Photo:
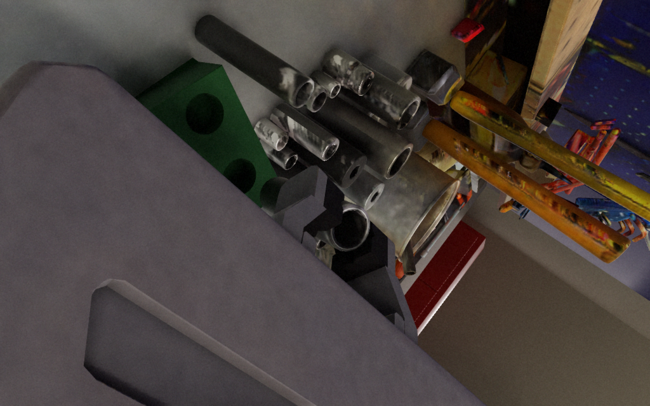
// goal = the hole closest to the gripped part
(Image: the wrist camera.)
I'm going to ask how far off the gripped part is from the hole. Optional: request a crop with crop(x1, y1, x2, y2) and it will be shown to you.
crop(180, 120, 310, 250)
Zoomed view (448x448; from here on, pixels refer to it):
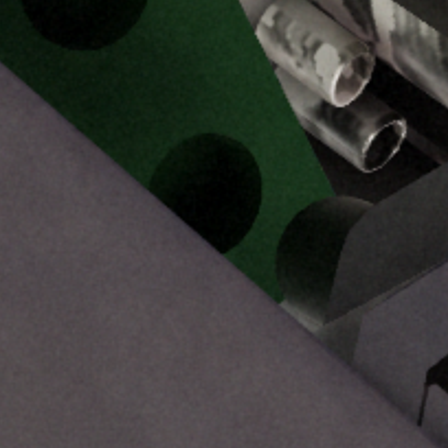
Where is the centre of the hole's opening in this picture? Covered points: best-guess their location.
[205, 197]
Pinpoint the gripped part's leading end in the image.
[332, 258]
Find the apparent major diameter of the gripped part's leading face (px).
130 px
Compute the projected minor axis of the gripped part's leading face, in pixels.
116 px
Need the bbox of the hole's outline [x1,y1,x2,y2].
[146, 132, 262, 261]
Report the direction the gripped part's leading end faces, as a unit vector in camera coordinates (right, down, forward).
[-0.49, -0.20, 0.85]
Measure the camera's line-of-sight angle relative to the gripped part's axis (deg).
26°
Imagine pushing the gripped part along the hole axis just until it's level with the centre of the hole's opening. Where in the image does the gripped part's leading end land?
[203, 200]
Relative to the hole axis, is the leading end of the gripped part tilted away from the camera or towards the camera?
away
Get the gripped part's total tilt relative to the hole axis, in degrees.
11°
